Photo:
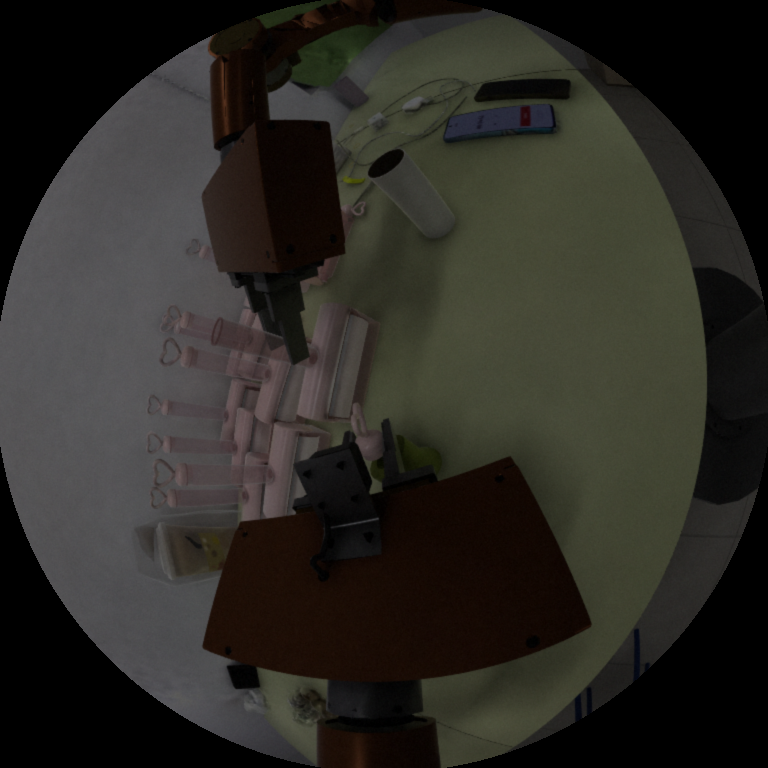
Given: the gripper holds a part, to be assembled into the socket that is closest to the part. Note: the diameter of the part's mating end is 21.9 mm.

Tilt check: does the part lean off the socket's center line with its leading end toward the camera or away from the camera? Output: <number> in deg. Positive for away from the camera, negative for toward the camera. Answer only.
17

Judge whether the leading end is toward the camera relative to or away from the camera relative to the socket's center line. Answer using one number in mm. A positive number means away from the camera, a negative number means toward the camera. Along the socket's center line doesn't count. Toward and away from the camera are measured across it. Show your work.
Leading end at [374, 451], socket at [386, 456]
Gap along the axis ≈ 11.3 mm
Pushed straight in, it lands at [386, 459]
Its miss has a component of 1.3 px toward the camera
Scale that way ≈ 0.6 px/mm
Offset = 1.3 / 0.6 = 2.2 mm
So: -2.2

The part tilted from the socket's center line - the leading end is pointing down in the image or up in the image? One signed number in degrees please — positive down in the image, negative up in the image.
22

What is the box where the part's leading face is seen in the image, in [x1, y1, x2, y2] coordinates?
[363, 443, 386, 460]

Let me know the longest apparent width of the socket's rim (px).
30 px

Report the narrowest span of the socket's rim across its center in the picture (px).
14 px

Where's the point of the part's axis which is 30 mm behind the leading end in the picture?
[358, 421]

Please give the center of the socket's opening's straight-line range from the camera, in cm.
20.8 cm

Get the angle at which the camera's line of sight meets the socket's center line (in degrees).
63°

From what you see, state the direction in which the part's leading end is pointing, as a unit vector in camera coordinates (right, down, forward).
[0.35, 0.83, 0.43]

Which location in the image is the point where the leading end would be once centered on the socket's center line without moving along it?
[375, 448]

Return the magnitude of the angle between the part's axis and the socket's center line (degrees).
28°

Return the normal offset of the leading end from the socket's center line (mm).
3.2 mm
